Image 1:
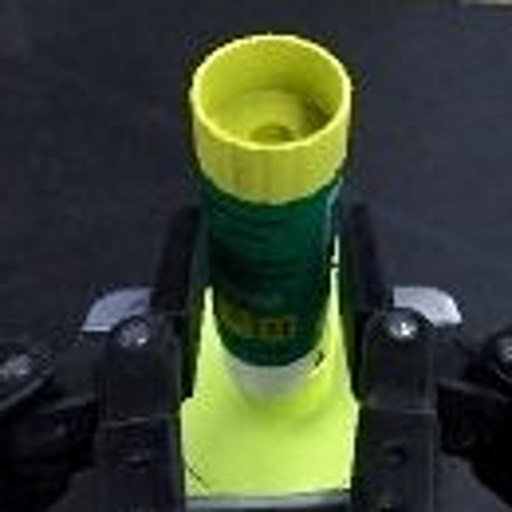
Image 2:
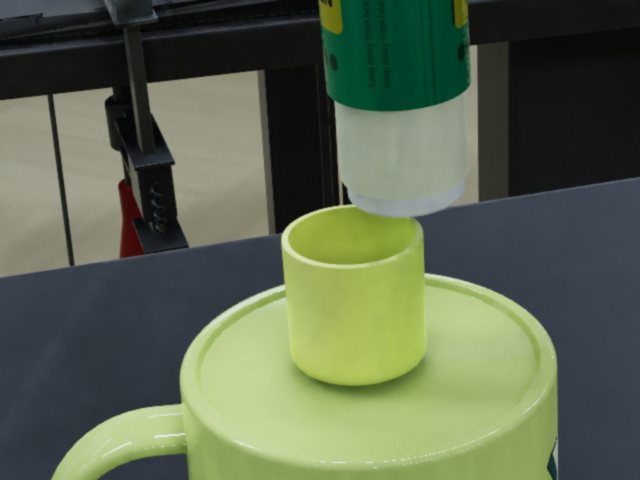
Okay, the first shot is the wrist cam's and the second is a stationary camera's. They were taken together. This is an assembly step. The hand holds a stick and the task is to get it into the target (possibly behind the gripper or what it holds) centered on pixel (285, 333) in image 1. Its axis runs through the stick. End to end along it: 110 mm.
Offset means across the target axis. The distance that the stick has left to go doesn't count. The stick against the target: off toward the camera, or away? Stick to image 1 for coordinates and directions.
toward the camera
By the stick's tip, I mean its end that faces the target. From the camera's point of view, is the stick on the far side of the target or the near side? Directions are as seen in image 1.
The near side
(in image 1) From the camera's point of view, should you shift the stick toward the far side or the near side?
The far side
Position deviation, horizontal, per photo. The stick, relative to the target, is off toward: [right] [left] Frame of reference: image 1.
Left
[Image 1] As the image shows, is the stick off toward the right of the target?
No
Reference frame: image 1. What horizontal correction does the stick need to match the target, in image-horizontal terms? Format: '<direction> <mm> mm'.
right 4 mm
